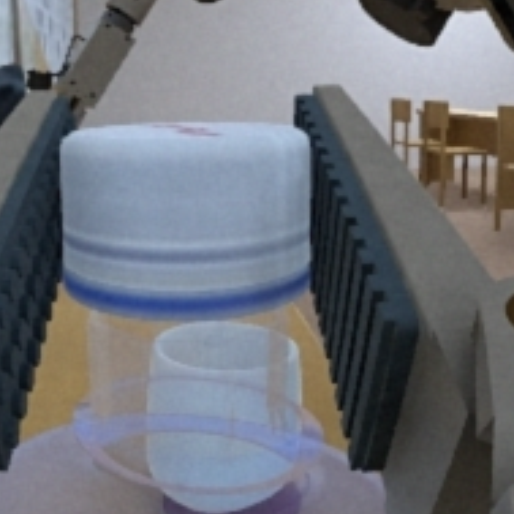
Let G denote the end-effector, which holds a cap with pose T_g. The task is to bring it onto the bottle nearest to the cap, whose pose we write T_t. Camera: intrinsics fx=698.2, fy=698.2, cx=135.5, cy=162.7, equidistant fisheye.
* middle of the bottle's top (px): (186, 309)
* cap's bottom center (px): (187, 281)
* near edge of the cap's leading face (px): (187, 323)
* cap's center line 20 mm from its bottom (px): (184, 135)
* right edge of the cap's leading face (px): (309, 278)
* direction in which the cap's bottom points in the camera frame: [0.03, 0.99, 0.12]
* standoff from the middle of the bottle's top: 3.5 mm
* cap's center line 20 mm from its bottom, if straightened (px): (184, 135)
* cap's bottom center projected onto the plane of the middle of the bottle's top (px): (187, 305)
